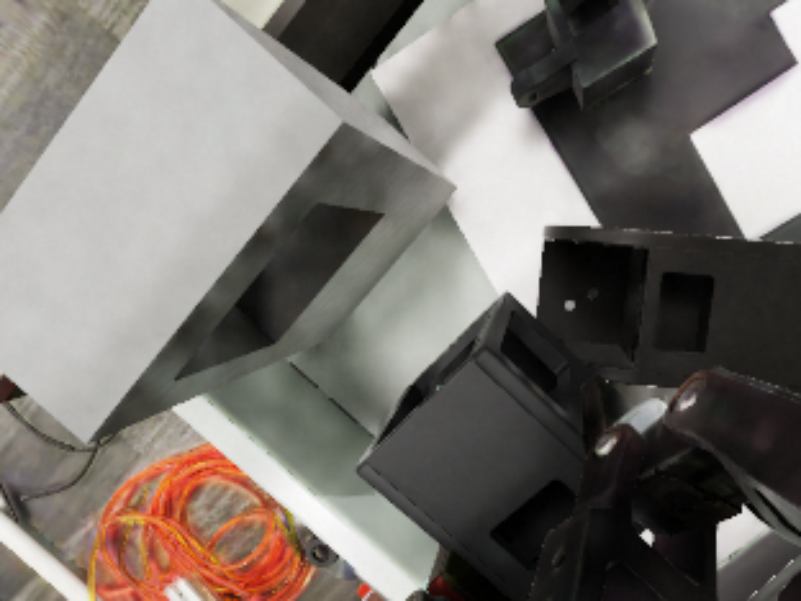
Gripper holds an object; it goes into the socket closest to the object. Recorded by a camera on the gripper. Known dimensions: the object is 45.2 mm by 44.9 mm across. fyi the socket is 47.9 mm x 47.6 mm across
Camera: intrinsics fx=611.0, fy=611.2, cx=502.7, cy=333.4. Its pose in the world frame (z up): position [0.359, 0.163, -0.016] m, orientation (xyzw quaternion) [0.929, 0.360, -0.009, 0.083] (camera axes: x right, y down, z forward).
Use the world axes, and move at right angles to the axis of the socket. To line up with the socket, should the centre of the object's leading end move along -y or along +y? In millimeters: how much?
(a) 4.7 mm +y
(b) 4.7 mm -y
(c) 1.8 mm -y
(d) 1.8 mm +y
b
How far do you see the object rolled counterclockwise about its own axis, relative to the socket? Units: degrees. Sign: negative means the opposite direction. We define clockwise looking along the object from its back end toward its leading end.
9
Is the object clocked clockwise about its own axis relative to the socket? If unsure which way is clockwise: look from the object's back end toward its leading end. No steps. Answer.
No
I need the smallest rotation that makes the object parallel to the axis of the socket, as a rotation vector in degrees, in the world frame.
[0, -6, 2]
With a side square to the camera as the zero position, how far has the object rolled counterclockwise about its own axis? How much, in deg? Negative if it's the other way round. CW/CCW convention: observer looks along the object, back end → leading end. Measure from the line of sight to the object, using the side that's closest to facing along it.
25
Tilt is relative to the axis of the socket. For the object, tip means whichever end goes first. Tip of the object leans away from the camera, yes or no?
No
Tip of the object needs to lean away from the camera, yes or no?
Yes
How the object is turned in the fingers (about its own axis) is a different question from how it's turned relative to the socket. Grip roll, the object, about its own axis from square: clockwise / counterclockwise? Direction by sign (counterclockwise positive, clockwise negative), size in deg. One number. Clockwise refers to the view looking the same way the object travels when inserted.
1
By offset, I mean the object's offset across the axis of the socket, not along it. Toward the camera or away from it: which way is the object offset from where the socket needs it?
Away
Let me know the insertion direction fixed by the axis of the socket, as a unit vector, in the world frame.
[-1.00, 0.00, 0.00]
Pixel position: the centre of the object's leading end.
[436, 371]
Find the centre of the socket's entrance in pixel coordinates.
[292, 286]
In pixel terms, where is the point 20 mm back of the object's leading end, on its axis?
[493, 423]
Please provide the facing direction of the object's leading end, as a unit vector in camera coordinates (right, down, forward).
[-0.72, -0.68, -0.15]
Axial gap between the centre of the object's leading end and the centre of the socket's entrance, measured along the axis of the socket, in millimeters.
38.2 mm
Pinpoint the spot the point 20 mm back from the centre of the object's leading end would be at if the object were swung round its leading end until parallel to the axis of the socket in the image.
[495, 424]
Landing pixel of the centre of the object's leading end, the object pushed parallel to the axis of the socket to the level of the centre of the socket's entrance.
[322, 269]
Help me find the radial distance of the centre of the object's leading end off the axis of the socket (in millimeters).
12.0
